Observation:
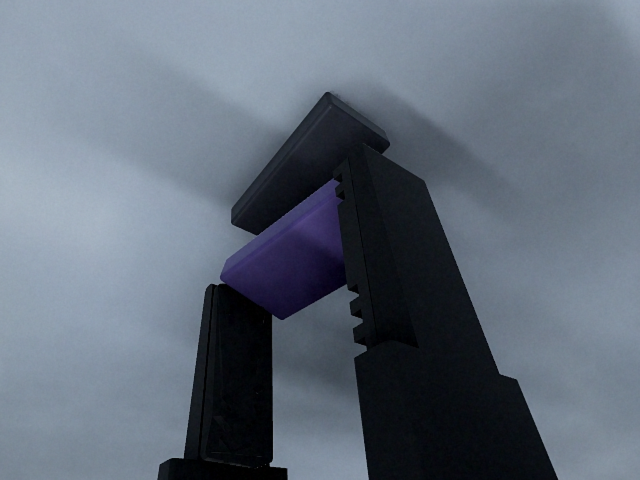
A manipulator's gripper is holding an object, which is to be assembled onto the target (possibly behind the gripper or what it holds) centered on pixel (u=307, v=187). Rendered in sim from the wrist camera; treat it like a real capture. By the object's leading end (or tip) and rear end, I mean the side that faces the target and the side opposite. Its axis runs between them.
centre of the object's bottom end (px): [317, 240]
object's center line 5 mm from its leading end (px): [314, 256]
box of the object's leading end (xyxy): [225, 155, 425, 301]
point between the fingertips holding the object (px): [300, 244]
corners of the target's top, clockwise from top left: [330, 101], [393, 145], [289, 252], [228, 225]
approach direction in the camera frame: [-0.12, -0.70, 0.70]
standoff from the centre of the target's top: 21.0 mm
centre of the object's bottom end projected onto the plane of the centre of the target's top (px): [307, 181]
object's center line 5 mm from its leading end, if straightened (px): [320, 256]
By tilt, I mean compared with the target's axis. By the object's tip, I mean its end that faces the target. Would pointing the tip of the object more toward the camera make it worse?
No
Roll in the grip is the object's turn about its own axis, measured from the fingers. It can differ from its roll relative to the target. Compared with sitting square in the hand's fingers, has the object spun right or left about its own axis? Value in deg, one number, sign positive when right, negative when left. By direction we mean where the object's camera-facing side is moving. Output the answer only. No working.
6
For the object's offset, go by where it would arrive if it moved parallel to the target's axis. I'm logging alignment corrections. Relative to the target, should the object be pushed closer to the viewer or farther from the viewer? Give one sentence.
It should be pushed farther from the viewer.
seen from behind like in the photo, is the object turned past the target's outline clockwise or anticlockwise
clockwise
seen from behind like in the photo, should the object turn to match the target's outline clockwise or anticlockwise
anticlockwise
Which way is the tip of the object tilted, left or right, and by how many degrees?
Right, 14 degrees
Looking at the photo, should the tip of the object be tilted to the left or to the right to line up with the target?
To the left.
